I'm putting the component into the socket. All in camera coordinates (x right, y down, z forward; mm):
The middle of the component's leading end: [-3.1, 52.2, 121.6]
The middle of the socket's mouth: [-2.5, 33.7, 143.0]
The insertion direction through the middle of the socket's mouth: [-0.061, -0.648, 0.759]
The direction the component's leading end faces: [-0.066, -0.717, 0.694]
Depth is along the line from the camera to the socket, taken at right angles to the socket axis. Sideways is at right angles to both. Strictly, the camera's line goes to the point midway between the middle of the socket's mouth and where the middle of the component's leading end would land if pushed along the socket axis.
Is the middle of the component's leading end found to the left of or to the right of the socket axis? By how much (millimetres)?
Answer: Left, 2.4 mm
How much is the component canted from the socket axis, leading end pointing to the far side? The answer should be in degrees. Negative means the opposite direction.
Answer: -5
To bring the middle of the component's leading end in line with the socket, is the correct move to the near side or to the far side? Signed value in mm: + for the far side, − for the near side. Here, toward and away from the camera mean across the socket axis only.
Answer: -0.1
